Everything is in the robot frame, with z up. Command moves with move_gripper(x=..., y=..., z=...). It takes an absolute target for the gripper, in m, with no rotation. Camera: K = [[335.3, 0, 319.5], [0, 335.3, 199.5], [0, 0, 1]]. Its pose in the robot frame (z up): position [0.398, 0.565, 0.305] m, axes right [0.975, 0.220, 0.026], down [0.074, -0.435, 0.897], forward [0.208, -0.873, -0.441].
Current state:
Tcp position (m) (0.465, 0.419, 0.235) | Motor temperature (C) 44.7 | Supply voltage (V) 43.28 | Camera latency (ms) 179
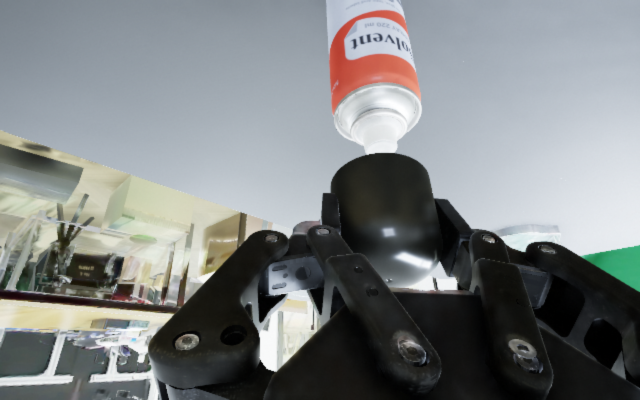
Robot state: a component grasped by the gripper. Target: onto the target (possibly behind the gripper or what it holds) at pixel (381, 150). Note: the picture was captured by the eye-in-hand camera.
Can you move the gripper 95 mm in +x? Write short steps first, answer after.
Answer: Now at (0.465, 0.419, 0.235)
Move by (0.095, 0.000, 0.000)
x: 0.465 + 0.095 = 0.560
y: 0.419 + 0.000 = 0.419
z: 0.235 + 0.000 = 0.235
Answer: move_gripper(x=0.560, y=0.419, z=0.235)
